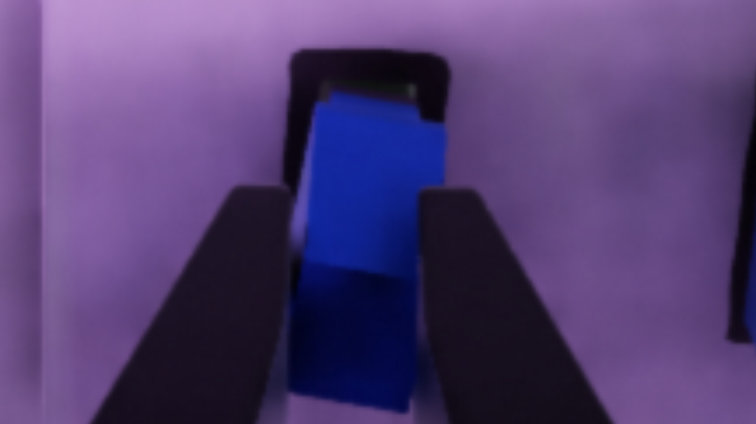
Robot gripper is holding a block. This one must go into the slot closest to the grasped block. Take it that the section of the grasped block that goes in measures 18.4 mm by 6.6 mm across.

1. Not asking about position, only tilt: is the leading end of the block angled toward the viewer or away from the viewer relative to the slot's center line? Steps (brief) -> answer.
If it were straight, the block would be seen about 24° from end-on
It's seen about 21° from end-on
Its tail end leans 24 - 21 = 3° toward the viewer, so its leading end points away from the viewer
=> away
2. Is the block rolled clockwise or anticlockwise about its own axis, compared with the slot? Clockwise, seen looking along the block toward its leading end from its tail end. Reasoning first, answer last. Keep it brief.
Across its leading end, its midline runs from [309, 194] to [393, 208]
Matched to the slot, that would run from [309, 199] to [394, 203]
So it's rolled about 8° clockwise
=> clockwise
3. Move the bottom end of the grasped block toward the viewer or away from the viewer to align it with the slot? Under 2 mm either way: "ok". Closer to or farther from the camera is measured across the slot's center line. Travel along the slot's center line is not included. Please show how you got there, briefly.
Leading end at [351, 201], slot at [361, 197]
Gap along the axis ≈ 1.7 mm
Pushed straight in, it lands at [351, 192]
Its miss has a component of 4.7 px toward the viewer
Scale that way ≈ 11.71 px/mm
Offset = 4.7 / 11.71 = 0.4 mm
=> ok
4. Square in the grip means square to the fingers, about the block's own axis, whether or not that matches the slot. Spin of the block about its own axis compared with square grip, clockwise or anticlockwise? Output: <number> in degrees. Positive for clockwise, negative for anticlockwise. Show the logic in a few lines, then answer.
Across its leading end, its midline runs from [309, 194] to [393, 208]
Square in the fingers, that would run from [309, 200] to [394, 201]
So it's rolled about 10° clockwise
=> 10
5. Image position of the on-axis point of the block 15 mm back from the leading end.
[353, 275]
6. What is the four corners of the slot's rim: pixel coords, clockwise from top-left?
[319, 78], [417, 82], [402, 310], [308, 306]
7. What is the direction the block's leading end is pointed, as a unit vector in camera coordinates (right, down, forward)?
[0.03, -0.33, 0.94]
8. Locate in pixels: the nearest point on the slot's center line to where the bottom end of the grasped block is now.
[362, 205]
